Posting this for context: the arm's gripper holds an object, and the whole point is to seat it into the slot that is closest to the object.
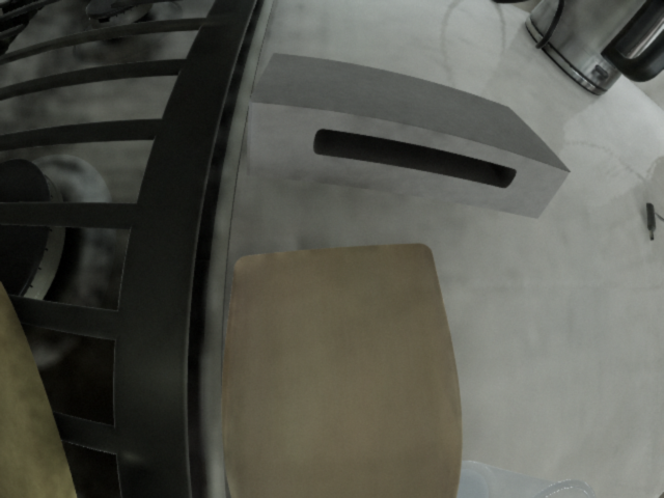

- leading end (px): [331, 248]
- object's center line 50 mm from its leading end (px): [340, 424]
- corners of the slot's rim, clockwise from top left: [316, 127], [518, 170], [507, 189], [311, 153]
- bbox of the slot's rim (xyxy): [311, 127, 518, 189]
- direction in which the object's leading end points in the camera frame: [-0.04, -0.87, 0.49]
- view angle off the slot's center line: 36.7°
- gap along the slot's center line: 12.4 mm
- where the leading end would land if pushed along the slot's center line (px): [330, 220]

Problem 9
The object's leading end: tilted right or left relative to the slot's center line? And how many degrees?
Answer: right, 2.7°

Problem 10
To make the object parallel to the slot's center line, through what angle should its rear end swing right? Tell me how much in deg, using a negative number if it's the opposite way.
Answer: 2.7

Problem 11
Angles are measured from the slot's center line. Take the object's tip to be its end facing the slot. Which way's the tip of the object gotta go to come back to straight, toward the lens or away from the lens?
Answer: Away

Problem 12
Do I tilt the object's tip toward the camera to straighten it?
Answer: No.

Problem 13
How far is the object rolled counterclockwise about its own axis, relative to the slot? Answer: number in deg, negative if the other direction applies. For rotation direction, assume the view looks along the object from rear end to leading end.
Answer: 14.9

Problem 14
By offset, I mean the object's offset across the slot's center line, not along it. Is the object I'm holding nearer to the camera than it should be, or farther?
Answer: It's farther than it should be.

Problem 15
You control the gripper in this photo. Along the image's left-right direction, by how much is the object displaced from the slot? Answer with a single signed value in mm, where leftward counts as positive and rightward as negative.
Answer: +33.1 mm

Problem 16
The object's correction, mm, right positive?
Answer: 33.1 mm
